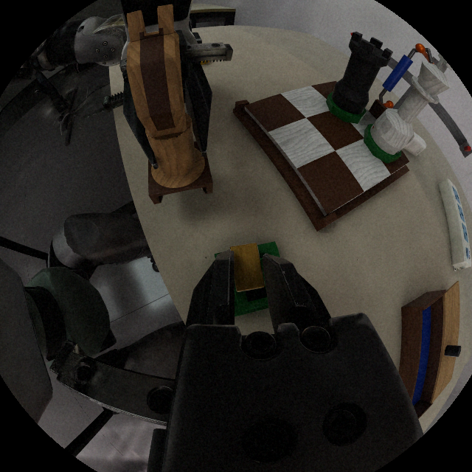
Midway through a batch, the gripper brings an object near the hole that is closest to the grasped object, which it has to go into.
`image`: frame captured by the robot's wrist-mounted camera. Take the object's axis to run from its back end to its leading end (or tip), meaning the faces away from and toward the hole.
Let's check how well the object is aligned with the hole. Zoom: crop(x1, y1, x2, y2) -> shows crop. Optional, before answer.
crop(180, 200, 310, 330)
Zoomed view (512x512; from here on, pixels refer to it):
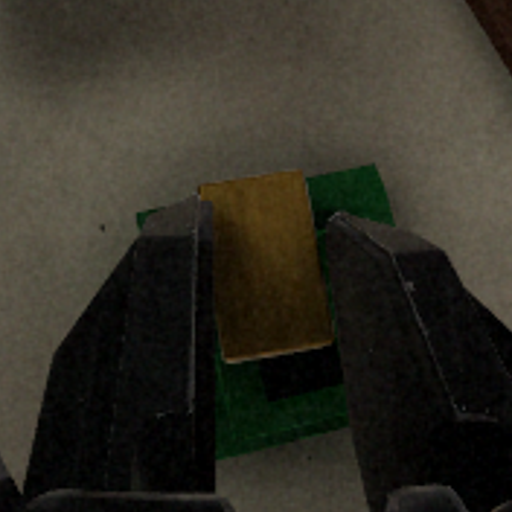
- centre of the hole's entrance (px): (302, 318)
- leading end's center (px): (259, 276)
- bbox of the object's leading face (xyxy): [197, 191, 323, 364]
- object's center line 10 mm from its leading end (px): (263, 266)
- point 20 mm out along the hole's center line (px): (333, 312)
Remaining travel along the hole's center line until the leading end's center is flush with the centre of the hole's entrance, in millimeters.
Can't tell exactly from nearly end-on: roughly 0 to 13 mm. A side view would help.
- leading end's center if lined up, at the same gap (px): (305, 318)
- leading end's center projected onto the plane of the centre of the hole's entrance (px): (258, 277)
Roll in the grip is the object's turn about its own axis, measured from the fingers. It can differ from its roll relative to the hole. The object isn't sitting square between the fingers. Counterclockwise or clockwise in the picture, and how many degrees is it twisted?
Counterclockwise, 9°
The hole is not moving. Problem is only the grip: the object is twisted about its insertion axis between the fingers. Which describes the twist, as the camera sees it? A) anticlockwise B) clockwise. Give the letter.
A
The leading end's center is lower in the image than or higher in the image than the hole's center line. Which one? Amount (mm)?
7 mm higher
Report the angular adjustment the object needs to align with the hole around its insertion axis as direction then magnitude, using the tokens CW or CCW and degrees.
CCW 4
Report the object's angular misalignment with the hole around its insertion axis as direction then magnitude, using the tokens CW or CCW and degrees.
CW 4
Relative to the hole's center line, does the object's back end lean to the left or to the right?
left
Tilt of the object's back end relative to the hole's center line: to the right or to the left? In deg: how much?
5° left
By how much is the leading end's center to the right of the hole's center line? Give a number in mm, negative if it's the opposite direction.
-7
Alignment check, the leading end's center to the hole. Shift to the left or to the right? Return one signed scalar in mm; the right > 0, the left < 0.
7
